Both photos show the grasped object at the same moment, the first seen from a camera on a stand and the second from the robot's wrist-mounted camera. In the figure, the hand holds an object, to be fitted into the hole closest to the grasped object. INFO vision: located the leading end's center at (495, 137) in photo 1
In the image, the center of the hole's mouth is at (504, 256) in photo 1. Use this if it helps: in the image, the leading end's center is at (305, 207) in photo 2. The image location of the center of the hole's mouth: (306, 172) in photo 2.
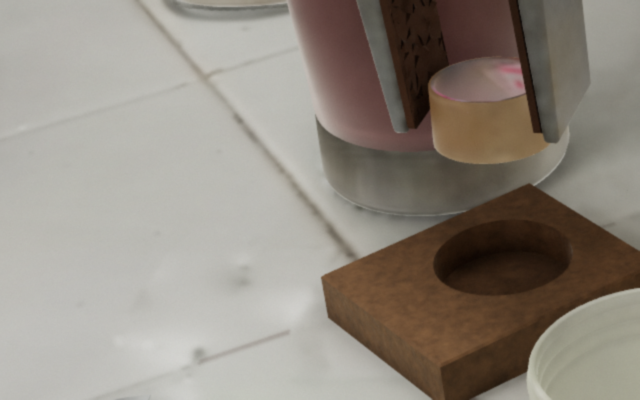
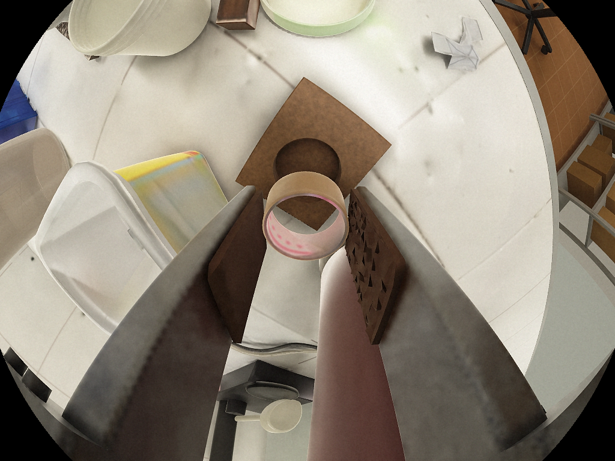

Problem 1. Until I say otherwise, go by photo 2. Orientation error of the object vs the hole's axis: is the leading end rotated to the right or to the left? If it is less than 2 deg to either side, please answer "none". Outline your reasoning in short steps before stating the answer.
Leading end at (305, 207)
10 mm back along its center line: (305, 220)
If it were straight, that would be at (304, 219)
The difference has a component of 0.3 px to the right
At about 2.68 px/mm, that's 0.3 / 2.68 = 0.1 mm
Its back end leans asin(0.1 / 10) = 1° that way, so its leading end points to the left
=> none

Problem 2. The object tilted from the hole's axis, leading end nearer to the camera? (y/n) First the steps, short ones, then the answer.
Leading end at (305, 207)
10 mm back along its center line: (305, 220)
If it were straight, that would be at (304, 219)
The difference has a component of 1.6 px further from the camera
At about 2.31 px/mm, that's 1.6 / 2.31 = 0.7 mm
Its back end leans asin(0.7 / 10) = 4° that way, so its leading end points nearer to the camera
=> yes

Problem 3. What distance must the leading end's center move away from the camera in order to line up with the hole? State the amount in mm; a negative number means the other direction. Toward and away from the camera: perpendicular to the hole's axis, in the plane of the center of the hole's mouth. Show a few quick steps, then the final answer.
Photo 2: leading end at (305, 207), hole at (306, 172)
Photo 1: leading end at (495, 137), hole at (504, 256)
Let g be the gap along the axis, d the offset away from photo 2's camera, and s the offset to the right in photo 2
s ≈ -0.1 mm
In photo 2 it looks 14.4 mm out along the axis: 0.31 g + 0.95 d = 14.4
In photo 1 it looks 30.5 mm out along the axis: 0.85 g + 0.47 d + 0.23 s = 30.5
Solving: g = 33.6 mm, d = 4.2 mm
=> -4.2
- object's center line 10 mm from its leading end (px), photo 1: (492, 101)
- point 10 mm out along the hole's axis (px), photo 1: (499, 223)
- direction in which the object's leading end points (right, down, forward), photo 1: [0.13, 0.89, 0.43]
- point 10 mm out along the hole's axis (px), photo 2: (306, 178)
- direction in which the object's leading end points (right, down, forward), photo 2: [0.00, -0.60, 0.80]
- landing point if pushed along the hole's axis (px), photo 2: (306, 179)
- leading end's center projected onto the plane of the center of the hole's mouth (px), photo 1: (510, 248)
